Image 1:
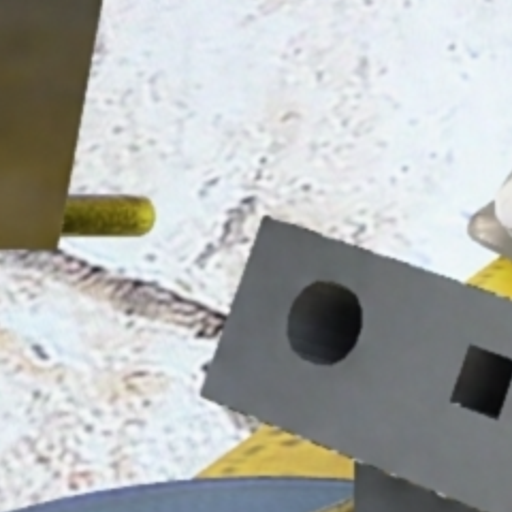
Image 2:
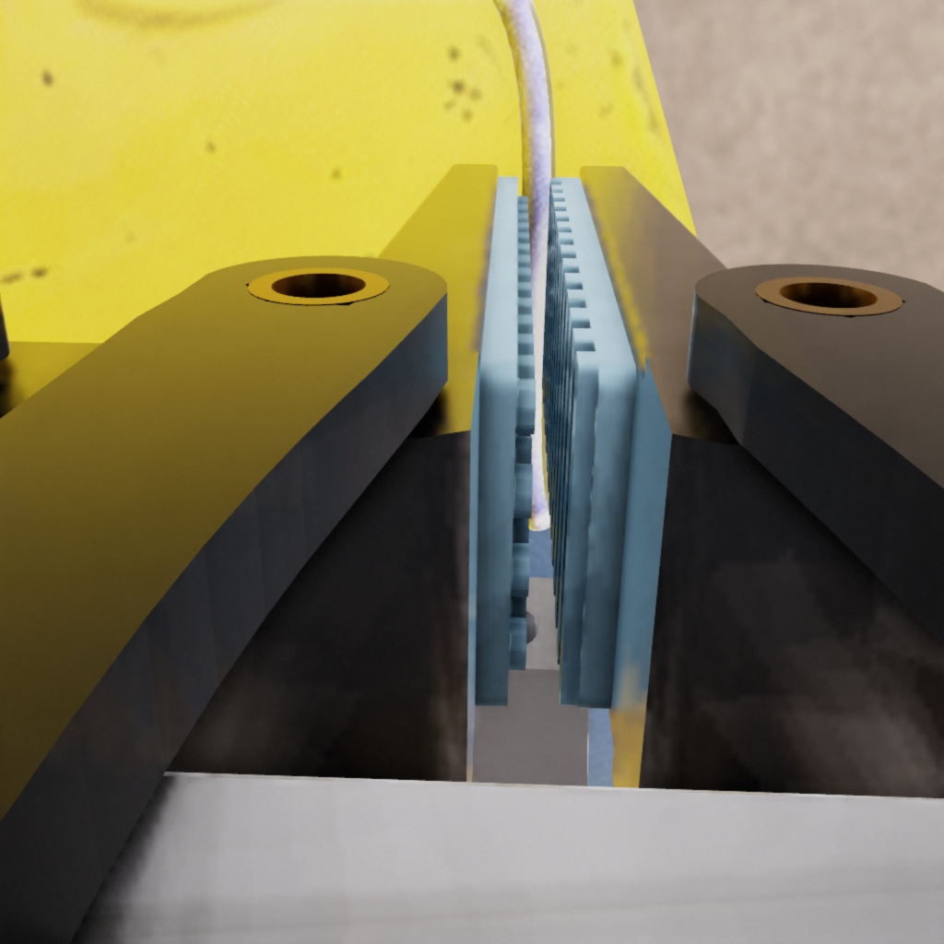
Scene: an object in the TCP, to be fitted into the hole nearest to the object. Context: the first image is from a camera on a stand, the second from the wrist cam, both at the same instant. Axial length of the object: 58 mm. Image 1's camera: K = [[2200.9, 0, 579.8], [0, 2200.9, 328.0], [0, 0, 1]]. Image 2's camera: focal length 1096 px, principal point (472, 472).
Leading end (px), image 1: (144, 215)
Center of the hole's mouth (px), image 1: (324, 322)
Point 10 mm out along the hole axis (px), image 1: (252, 300)
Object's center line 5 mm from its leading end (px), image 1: (98, 214)
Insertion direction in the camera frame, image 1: [0.49, 0.18, 0.85]
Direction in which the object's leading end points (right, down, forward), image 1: [0.54, -0.02, 0.84]
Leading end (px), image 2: (539, 527)
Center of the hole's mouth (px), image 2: (508, 627)
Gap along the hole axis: 20.3 mm
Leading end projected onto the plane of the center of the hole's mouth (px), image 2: (542, 649)
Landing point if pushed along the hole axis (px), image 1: (297, 268)

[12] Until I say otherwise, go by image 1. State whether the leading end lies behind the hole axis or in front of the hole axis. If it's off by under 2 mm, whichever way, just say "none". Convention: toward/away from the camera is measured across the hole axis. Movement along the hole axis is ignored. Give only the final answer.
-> Behind

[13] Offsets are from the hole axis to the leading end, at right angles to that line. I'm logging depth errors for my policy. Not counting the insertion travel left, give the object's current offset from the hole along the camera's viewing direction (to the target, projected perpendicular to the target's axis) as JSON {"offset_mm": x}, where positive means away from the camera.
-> {"offset_mm": 4.6}

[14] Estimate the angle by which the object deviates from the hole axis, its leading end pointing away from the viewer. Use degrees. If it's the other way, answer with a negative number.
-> 0.0

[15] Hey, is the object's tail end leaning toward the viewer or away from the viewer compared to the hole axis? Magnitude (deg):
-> 0.0°

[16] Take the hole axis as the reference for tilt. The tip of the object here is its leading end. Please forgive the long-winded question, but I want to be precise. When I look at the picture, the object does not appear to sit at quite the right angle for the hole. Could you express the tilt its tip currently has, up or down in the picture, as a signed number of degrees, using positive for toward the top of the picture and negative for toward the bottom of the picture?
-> +11.8°

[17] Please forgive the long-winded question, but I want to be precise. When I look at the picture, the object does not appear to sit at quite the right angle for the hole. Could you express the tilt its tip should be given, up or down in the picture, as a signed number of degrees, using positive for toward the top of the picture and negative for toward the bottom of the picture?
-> -11.8°

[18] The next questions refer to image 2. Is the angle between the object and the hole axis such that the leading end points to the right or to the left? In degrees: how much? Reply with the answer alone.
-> Left, 0.9°
